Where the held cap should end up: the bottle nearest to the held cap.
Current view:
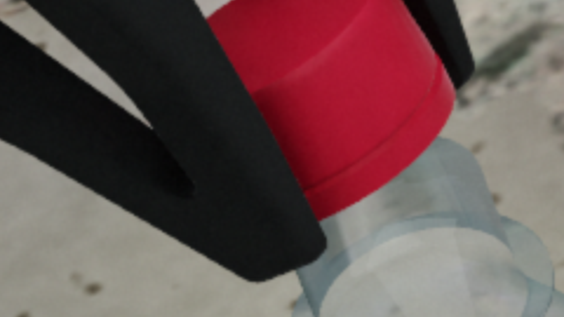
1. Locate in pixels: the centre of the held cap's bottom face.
(337, 152)

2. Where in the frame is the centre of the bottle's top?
(381, 203)

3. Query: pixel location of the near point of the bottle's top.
(405, 263)

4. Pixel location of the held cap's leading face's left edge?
(220, 219)

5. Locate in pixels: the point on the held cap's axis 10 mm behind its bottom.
(295, 85)

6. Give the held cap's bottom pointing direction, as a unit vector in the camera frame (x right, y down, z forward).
[0.45, 0.77, 0.44]

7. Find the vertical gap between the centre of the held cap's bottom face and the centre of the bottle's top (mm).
7

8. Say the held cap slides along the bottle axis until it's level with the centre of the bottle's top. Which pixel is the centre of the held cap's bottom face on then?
(355, 197)

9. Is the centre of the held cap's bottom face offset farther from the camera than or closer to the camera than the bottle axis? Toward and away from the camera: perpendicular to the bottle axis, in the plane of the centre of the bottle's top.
Farther

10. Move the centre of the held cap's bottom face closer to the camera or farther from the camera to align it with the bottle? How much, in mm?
3 mm closer

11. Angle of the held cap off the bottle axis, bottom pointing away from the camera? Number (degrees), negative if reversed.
-13

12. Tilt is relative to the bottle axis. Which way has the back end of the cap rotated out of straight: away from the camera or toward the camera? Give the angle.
Away from the camera, 13°

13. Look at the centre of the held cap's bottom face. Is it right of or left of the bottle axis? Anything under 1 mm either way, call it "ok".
Left

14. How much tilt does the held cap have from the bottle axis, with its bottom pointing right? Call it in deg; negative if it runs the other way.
9

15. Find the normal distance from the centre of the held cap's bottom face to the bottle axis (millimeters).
4
